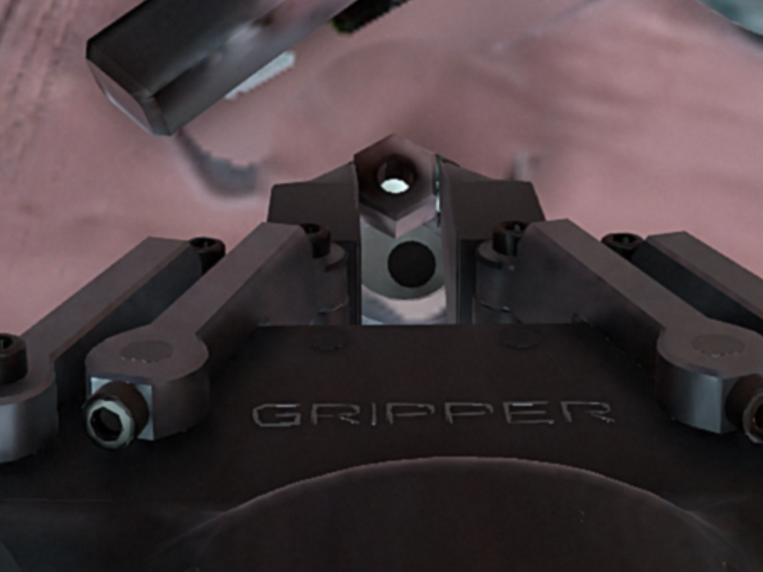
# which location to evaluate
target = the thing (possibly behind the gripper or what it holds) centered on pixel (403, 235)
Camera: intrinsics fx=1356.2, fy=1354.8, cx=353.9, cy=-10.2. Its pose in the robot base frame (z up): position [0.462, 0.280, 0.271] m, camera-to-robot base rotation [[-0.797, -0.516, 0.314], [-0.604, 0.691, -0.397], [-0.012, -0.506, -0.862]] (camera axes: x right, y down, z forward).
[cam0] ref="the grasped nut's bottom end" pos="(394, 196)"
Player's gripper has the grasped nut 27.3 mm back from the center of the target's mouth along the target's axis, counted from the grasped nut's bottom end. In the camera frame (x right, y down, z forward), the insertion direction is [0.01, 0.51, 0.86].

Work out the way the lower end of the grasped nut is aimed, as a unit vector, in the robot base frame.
[0.00, 0.00, -1.00]

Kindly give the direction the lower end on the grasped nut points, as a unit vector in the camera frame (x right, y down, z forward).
[0.01, 0.51, 0.86]

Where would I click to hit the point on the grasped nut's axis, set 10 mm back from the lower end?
(395, 174)

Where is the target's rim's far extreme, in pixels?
(406, 174)

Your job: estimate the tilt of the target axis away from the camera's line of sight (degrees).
20 deg

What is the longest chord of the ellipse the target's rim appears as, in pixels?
132 px

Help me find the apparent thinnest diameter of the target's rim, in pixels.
125 px

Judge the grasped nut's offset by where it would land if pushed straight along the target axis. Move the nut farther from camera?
Yes

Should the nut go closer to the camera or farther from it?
Farther

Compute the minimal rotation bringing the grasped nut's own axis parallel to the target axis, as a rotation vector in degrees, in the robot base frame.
[0, 0, 0]

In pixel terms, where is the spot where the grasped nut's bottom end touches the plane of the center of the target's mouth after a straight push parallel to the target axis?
(392, 250)
